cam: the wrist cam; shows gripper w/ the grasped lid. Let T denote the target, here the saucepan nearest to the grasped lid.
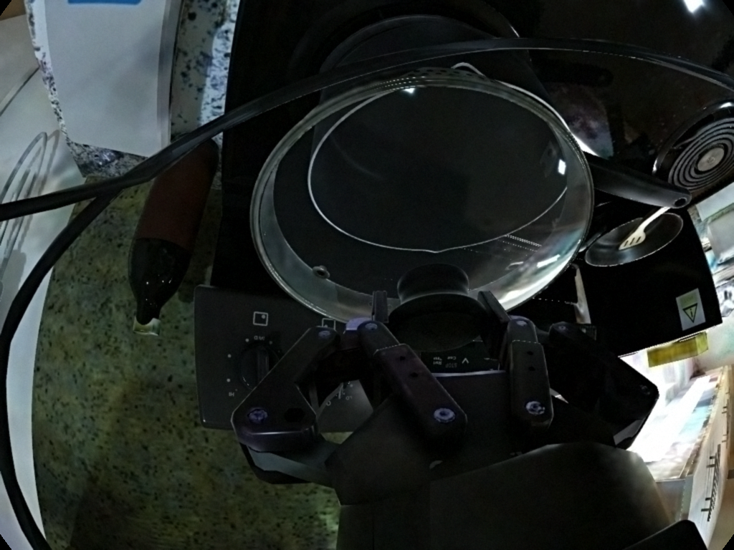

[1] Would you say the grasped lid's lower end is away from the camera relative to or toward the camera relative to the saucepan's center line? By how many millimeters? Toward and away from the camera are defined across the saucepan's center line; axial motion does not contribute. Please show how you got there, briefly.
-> Leading end at (424, 219), saucepan at (446, 190)
Gap along the axis ≈ 35.6 mm
Pushed straight in, it lands at (418, 177)
Its miss has a component of 17.7 px toward the camera
Scale that way ≈ 0.82 px/mm
Offset = 17.7 / 0.82 = 21.6 mm
Answer: 21.6 mm toward
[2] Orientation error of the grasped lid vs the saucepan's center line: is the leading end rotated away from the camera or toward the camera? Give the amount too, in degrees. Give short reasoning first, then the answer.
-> If it were straight, the grasped lid would be seen about 59° from end-on
It's seen about 44° from end-on
Its back end leans 59 - 44 = 15° toward the camera, so its leading end points away from the camera
Answer: 15° away
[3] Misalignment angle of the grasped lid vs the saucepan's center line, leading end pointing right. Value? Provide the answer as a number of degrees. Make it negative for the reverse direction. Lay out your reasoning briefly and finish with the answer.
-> Leading end at (424, 219)
50 mm back along its center line: (432, 283)
If it were straight, that would be at (432, 293)
The difference has a component of 2.0 px right
At about 1.76 px/mm, that's 2.0 / 1.76 = 1.1 mm
Its back end leans asin(1.1 / 50) = 1° that way, so its leading end points left
Answer: -1
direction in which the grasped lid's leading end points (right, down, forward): [0.03, -0.81, 0.59]
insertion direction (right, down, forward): [-0.02, -0.93, 0.37]
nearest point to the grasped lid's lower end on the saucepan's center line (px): (453, 231)
